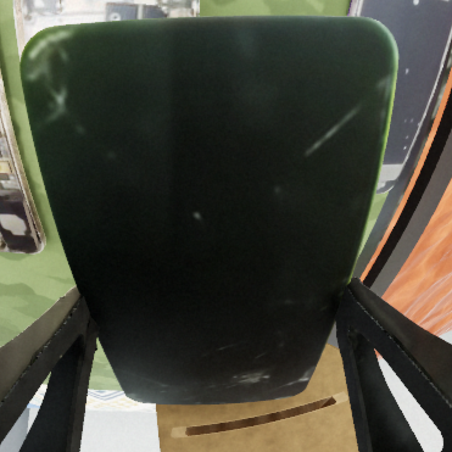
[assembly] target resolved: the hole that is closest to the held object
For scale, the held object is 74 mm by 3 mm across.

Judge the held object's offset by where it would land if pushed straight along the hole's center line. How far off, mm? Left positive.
23.2 mm

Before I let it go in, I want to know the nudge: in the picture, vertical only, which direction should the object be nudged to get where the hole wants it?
Down

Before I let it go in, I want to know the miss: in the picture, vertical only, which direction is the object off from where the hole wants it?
Up

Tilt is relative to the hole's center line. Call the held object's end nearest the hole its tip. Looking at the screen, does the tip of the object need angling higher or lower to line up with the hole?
Higher

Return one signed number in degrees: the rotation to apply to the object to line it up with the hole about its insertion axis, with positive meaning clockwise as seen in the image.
-7

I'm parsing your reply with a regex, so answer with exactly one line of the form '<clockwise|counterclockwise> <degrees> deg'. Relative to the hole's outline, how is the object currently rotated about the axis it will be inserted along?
clockwise 7 deg
